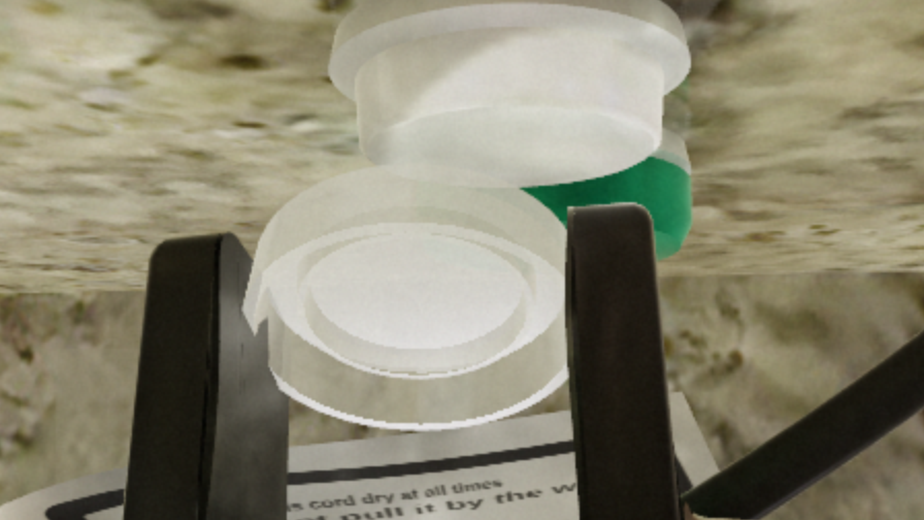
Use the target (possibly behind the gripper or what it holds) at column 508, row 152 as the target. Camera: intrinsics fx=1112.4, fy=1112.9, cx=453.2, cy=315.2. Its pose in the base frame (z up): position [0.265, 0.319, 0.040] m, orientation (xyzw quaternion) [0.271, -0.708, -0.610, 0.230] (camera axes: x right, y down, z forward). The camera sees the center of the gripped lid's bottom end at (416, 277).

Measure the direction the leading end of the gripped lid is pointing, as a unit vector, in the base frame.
[-0.31, 0.35, -0.89]

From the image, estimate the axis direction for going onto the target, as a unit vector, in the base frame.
[0.00, 0.00, -1.00]

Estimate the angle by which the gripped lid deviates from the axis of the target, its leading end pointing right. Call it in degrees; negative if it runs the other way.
0

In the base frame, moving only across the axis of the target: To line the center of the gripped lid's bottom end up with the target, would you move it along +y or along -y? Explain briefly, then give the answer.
Move right ≈ 8.5 mm, along [-0.74, -0.67, 0.00]
Move farther from the camera ≈ -8.1 mm, along [-0.67, 0.74, 0.00]
y: 8.5 × -0.67 + -8.1 × 0.74 = -11.7 mm
So: -y

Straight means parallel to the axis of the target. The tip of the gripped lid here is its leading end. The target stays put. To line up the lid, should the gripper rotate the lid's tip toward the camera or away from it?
Rotate the tip 28° toward the camera.

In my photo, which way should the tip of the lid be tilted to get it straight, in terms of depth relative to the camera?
Toward the camera

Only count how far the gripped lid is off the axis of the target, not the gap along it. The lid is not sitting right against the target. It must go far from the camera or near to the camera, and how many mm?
Near to the camera, by 8.1 mm.

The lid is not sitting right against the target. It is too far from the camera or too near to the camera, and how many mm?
Too far from the camera, by 8.1 mm.

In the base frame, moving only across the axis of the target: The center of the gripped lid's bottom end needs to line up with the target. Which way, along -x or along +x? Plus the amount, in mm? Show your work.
Move right ≈ 8.5 mm, along [-0.74, -0.67, 0.00]
Move farther from the camera ≈ -8.1 mm, along [-0.67, 0.74, 0.00]
x: 8.5 × -0.74 + -8.1 × -0.67 = -0.9 mm
So: -x, 0.9 mm
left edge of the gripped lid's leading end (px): (252, 277)
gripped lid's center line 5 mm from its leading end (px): (415, 320)
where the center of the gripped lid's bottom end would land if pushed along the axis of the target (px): (417, 176)
